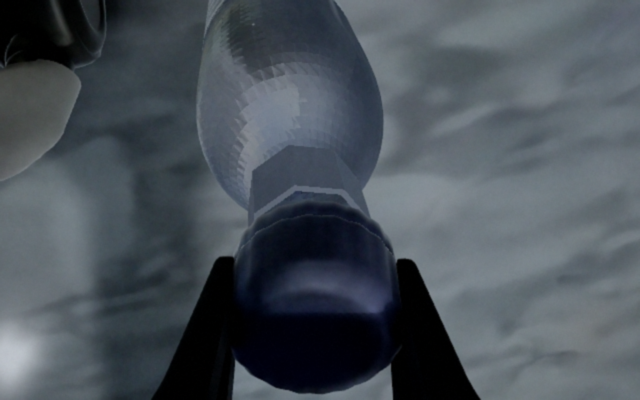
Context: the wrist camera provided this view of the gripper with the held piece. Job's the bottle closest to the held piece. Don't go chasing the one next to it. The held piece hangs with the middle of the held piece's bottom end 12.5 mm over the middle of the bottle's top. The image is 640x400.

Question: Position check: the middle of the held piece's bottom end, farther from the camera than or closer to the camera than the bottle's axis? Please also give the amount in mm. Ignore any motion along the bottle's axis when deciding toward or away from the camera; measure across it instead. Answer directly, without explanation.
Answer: Closer, 2.9 mm

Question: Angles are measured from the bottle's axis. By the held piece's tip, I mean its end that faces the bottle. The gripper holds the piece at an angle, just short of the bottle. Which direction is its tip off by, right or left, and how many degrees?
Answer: Right, 5.4 degrees

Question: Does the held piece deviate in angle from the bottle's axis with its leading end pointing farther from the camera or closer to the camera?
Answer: Closer

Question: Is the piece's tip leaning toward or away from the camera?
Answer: It's leaning toward the camera.
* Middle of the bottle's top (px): [310, 238]
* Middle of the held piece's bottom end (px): [314, 259]
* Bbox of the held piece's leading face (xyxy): [237, 196, 391, 314]
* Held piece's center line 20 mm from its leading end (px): [315, 327]
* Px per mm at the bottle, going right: 4.3
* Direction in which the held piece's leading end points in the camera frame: [-0.02, -0.58, 0.81]
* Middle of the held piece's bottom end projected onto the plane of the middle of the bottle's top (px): [308, 228]
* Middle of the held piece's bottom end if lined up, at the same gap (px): [315, 270]
